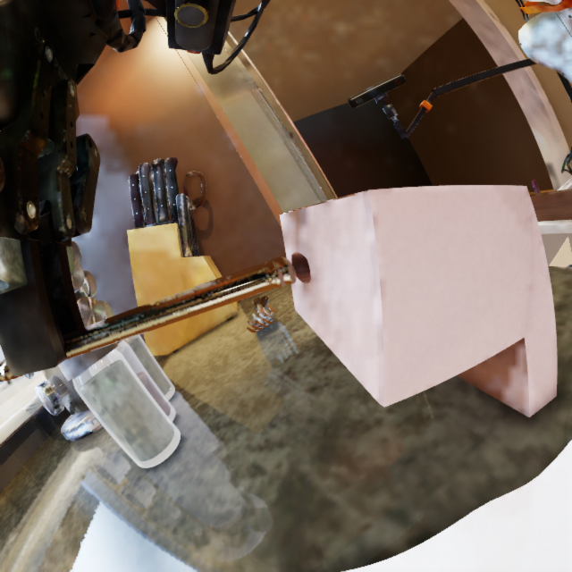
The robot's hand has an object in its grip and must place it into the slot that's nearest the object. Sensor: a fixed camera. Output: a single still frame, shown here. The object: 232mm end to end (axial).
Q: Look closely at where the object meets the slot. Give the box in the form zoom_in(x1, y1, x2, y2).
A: zoom_in(10, 110, 350, 450)
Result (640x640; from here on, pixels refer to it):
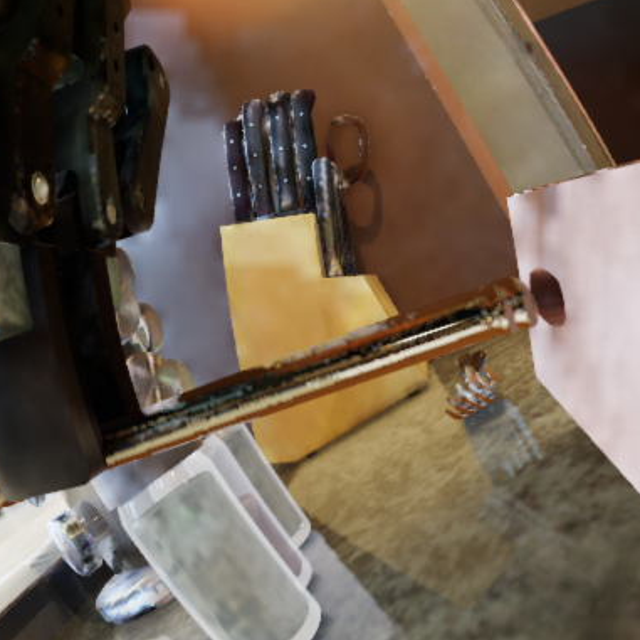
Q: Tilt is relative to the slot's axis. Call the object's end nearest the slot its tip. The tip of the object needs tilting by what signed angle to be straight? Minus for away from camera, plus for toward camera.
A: +5.1°
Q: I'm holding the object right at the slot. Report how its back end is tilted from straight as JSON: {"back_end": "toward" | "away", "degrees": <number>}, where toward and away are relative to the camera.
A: {"back_end": "toward", "degrees": 5.1}
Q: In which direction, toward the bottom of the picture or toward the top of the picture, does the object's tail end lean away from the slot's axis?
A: Down
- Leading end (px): [525, 298]
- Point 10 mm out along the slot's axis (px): [487, 308]
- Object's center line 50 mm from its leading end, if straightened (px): [238, 358]
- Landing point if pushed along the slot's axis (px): [544, 294]
